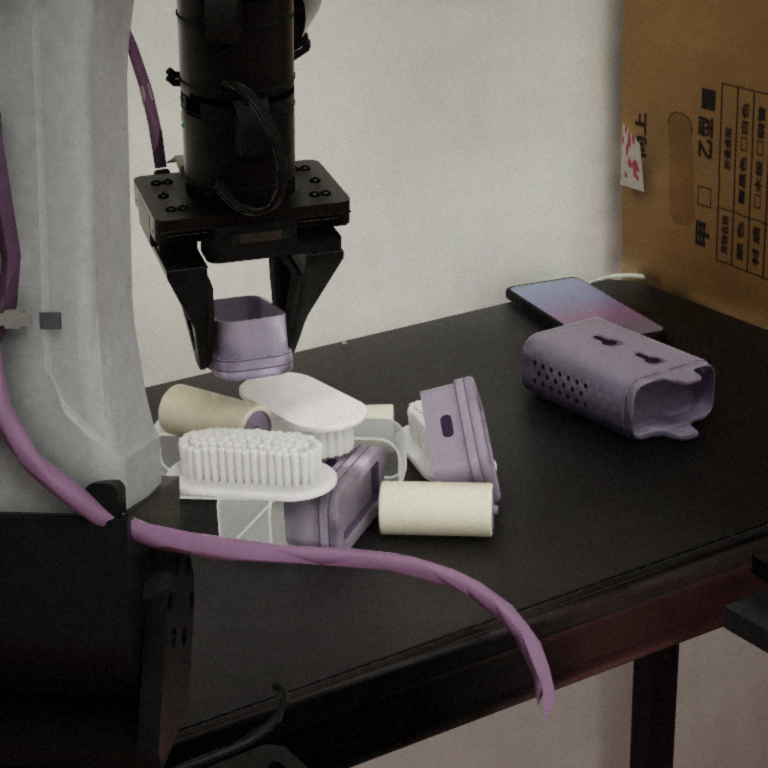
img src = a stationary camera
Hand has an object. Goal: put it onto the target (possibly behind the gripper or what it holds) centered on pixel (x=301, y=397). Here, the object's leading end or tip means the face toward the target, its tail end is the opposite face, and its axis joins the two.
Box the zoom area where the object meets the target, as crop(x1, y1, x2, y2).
crop(50, 160, 420, 530)
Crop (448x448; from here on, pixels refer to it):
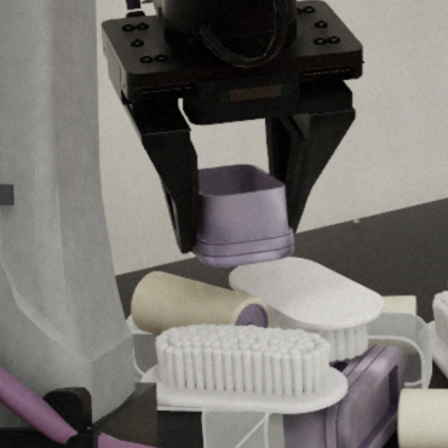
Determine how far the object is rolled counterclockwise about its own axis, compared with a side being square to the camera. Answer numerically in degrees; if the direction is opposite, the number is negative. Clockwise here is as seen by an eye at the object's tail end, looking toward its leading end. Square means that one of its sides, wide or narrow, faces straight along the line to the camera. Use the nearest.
+12
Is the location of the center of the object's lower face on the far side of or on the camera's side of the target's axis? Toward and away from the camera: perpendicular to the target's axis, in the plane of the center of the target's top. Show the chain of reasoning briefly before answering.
Leading end at (235, 248), target at (304, 287)
Gap along the axis ≈ 27.0 mm
Pushed straight on, it lands at (239, 302)
Its miss has a component of 10.4 px towards the camera
Scale that way ≈ 0.82 px/mm
Offset = 10.4 / 0.82 = 12.7 mm
Final answer: Camera's side
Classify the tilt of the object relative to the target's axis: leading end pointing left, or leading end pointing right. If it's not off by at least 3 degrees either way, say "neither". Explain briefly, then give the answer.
Leading end at (235, 248)
30 mm back along its center line: (229, 183)
If it were straight, that would be at (231, 186)
The difference has a component of 1.6 px left
At about 2.22 px/mm, that's 1.6 / 2.22 = 0.7 mm
Its tail end leans asin(0.7 / 30) = 1° that way, so its leading end points right
Final answer: neither
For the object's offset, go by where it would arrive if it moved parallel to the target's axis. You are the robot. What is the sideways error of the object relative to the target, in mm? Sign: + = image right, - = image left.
-30.7 mm
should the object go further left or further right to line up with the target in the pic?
further right
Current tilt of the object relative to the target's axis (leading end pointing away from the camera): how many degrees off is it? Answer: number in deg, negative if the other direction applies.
-8
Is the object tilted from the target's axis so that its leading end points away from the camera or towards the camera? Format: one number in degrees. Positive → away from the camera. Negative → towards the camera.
-8
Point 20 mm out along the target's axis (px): (302, 248)
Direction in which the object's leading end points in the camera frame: [0.07, 0.97, 0.24]
